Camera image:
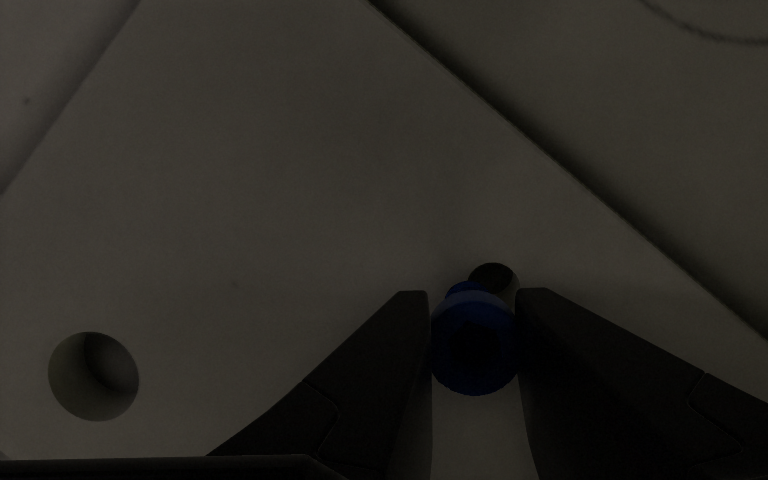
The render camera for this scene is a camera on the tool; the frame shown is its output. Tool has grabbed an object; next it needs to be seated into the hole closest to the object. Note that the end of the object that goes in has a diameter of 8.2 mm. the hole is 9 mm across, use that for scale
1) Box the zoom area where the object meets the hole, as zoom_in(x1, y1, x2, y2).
zoom_in(390, 180, 580, 370)
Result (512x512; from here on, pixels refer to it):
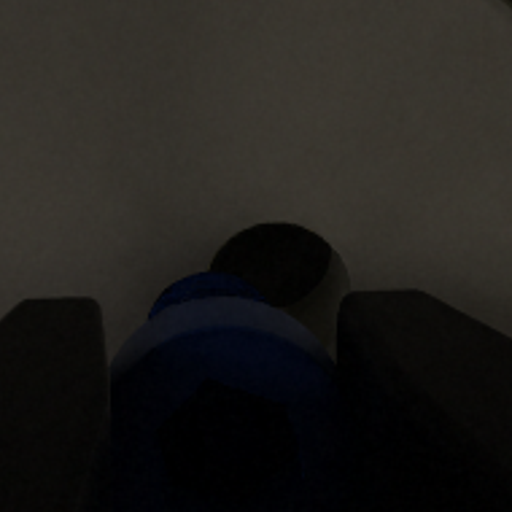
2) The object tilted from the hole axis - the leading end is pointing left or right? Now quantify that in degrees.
0 degrees
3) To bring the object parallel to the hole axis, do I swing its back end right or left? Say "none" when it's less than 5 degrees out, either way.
none
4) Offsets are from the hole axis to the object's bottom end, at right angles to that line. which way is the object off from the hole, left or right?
left
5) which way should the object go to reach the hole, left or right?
right
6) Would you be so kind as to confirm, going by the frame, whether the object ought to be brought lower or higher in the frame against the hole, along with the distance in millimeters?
Higher, 2 mm
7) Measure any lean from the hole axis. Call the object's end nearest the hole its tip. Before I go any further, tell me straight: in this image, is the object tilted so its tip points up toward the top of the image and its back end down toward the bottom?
No
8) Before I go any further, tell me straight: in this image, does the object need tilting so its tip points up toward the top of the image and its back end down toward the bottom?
Yes
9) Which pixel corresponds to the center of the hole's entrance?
(276, 294)
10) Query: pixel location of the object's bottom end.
(211, 335)
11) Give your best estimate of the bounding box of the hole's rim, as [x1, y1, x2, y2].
[205, 224, 348, 364]
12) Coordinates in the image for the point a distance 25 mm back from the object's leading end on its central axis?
(225, 439)
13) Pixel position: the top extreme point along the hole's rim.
(278, 223)
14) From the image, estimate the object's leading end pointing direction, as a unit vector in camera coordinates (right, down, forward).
[0.08, -0.13, 0.99]
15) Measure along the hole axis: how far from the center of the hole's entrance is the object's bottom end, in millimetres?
Hard to tell from nearly end-on: about 0 to 13 mm. A side view would settle it.
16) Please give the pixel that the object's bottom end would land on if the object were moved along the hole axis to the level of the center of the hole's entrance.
(210, 326)
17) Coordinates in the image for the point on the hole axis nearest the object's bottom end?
(278, 302)
